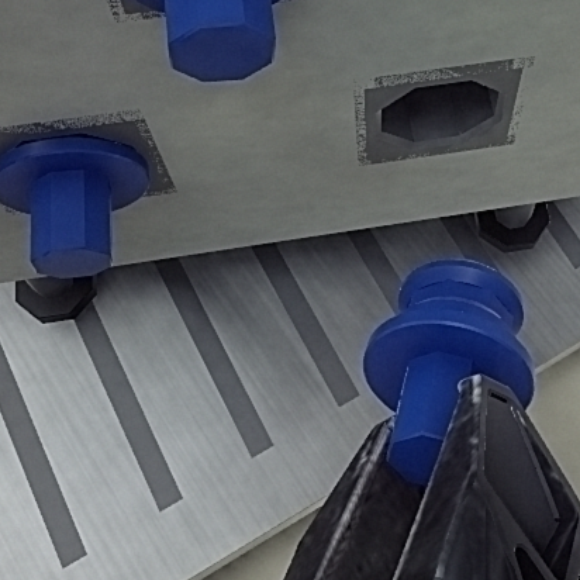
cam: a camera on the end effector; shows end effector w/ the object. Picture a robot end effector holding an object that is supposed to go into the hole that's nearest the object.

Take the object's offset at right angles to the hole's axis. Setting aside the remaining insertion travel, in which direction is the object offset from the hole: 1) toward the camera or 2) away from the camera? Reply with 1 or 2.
1

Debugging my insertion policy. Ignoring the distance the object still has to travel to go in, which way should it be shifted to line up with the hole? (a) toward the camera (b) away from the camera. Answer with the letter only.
b

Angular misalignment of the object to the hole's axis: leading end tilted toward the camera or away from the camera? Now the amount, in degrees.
away, 26.8°

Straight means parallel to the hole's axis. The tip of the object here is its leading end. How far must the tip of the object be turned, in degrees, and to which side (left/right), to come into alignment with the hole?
16.2 degrees, left

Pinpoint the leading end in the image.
(463, 294)

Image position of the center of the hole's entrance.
(440, 116)

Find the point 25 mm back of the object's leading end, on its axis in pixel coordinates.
(435, 442)

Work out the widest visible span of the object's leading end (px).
118 px

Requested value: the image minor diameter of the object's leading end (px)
80 px

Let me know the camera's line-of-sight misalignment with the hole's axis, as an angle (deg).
62.2°

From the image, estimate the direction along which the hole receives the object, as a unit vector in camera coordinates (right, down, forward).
[-0.17, -0.87, 0.46]

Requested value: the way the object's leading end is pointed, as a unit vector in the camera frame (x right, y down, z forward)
[0.17, -0.61, 0.78]

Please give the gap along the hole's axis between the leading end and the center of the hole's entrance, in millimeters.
29.6 mm

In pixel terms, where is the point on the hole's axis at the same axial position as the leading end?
(476, 293)

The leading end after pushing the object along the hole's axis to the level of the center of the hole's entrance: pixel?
(427, 116)

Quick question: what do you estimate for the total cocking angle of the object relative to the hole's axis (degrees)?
31.0°
